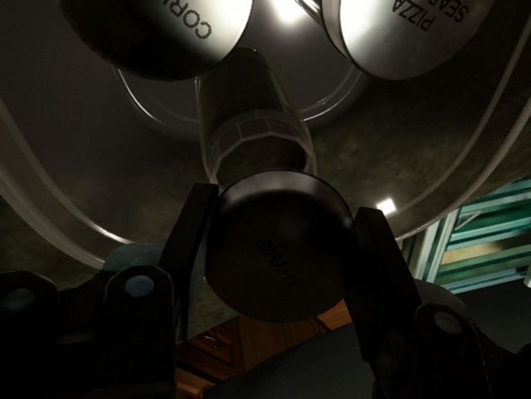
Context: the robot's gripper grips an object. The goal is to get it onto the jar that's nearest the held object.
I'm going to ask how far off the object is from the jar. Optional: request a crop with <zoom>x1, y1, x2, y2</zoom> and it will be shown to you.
<zoom>130, 60, 420, 350</zoom>
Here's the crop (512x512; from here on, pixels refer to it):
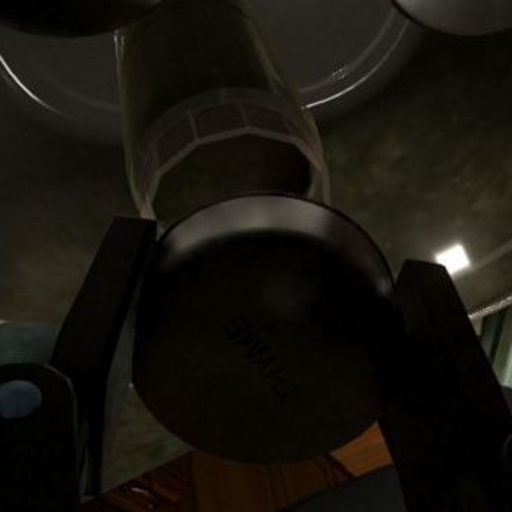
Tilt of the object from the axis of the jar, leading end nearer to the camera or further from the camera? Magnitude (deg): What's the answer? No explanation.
further, 19°
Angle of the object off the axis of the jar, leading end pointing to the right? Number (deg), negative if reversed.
9
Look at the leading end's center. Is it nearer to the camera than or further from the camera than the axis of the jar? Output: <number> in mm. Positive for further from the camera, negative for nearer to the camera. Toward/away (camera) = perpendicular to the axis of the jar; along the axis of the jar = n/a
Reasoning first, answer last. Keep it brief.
Leading end at (265, 311), jar at (238, 212)
Gap along the axis ≈ 22.5 mm
Pushed straight on, it lands at (241, 229)
Its miss has a component of 17.3 px further from the camera
Scale that way ≈ 3.86 px/mm
Offset = 17.3 / 3.86 = 4.5 mm
So: 4.5
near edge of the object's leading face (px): (237, 191)
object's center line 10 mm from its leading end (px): (264, 344)
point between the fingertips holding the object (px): (266, 281)
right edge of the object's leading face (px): (394, 284)
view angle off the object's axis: 31°
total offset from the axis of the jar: 4.5 mm
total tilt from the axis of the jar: 21°
